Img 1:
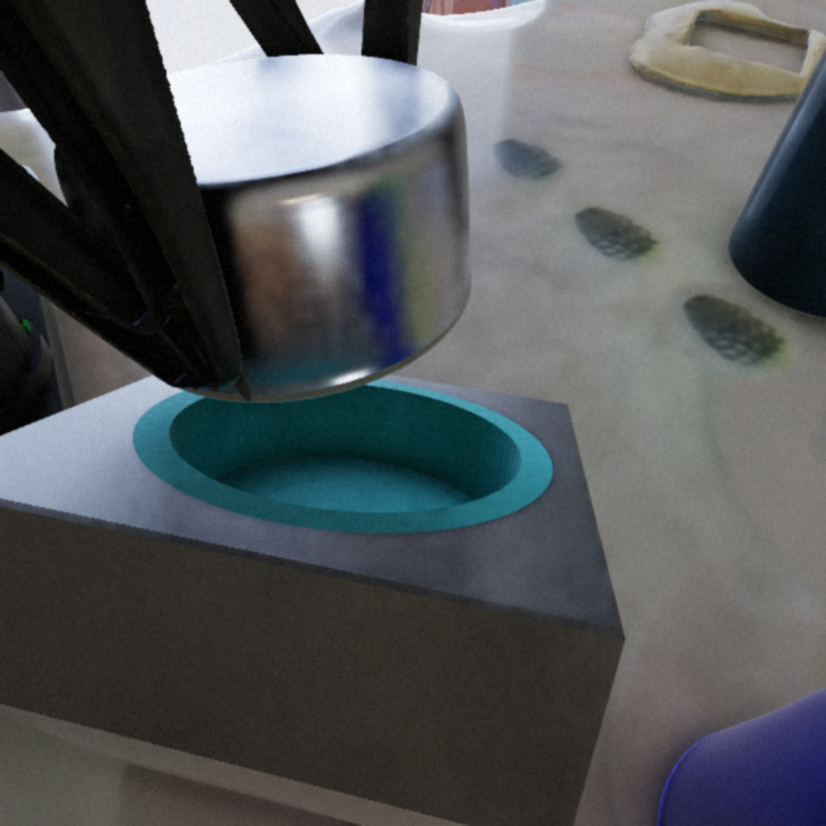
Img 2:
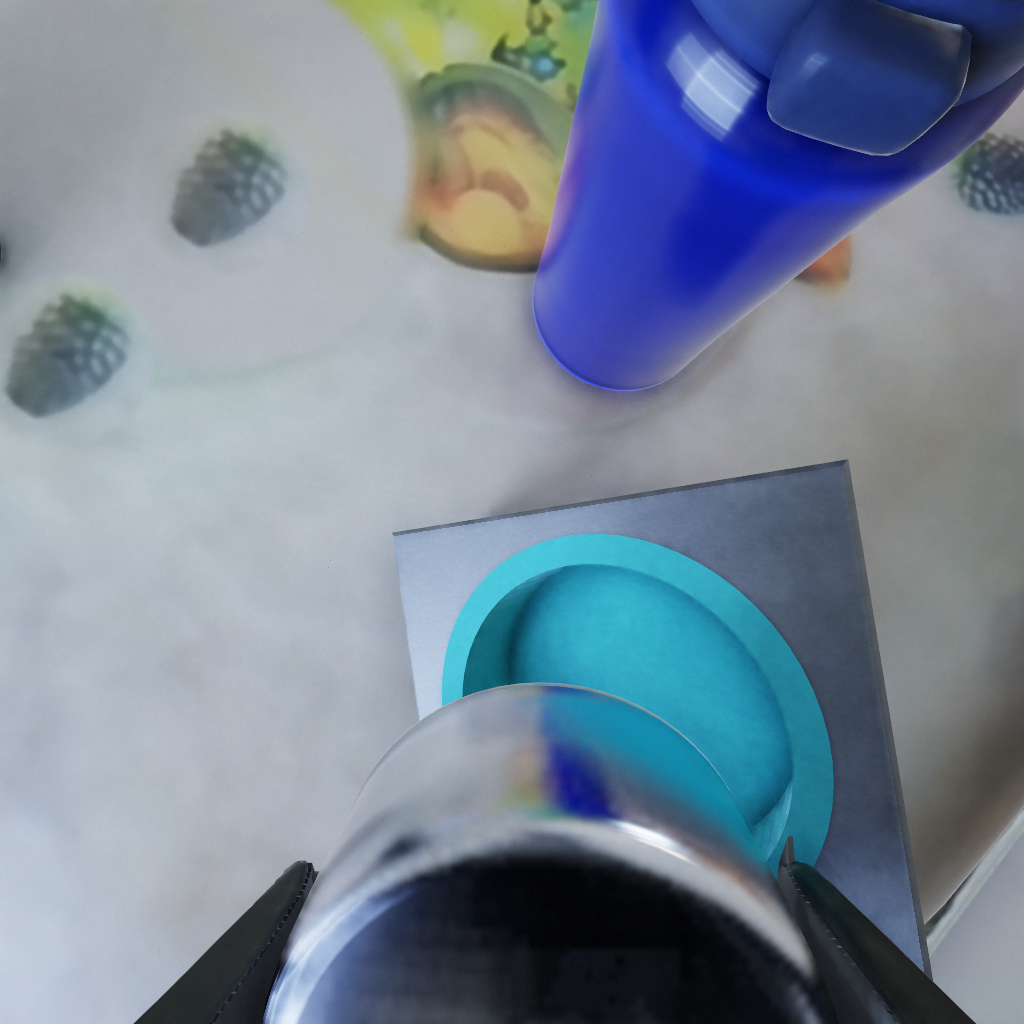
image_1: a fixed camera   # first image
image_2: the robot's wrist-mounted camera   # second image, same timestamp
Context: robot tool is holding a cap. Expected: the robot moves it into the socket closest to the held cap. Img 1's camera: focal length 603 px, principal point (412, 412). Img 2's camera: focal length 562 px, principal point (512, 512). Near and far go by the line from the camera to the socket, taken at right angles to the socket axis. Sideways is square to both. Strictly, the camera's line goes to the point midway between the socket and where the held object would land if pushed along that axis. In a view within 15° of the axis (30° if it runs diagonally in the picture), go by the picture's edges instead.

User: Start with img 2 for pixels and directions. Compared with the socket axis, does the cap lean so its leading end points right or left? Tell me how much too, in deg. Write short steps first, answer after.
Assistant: Leading end at (544, 875)
20 mm back along its center line: (544, 979)
If it were straight, that would be at (480, 961)
The difference has a component of 63.0 px right
At about 8.15 px/mm, that's 63.0 / 8.15 = 7.7 mm
Its back end leans asin(7.7 / 20) = 23° that way, so its leading end points left
So: Left, 23°
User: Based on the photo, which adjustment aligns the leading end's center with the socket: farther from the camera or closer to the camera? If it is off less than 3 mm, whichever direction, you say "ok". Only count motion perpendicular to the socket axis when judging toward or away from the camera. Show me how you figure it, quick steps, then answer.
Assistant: Img 2: leading end at (544, 875), socket at (602, 734)
Img 1: leading end at (302, 293), socket at (352, 430)
Let g be the gap along the axis, d the offset away from img 2's camera, and s the offset to the right in img 2
s ≈ 8.1 mm
In img 2 it looks 24.0 mm out along the axis: 0.53 g + 0.84 d - 0.05 s = 24.0
In img 1 it looks 27.5 mm out along the axis: 0.94 g + 0.3 d - 0.19 s = 27.5
Solving: g = 27.1 mm, d = 12.0 mm
So: Closer
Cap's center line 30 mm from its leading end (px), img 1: (270, 145)
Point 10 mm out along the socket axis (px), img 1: (356, 386)
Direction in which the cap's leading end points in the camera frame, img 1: [0.06, 0.72, 0.69]
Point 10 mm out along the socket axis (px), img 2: (583, 753)
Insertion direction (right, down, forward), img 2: [0.51, -0.05, 0.86]
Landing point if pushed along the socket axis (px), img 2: (602, 798)
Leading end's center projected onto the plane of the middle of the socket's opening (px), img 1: (294, 416)
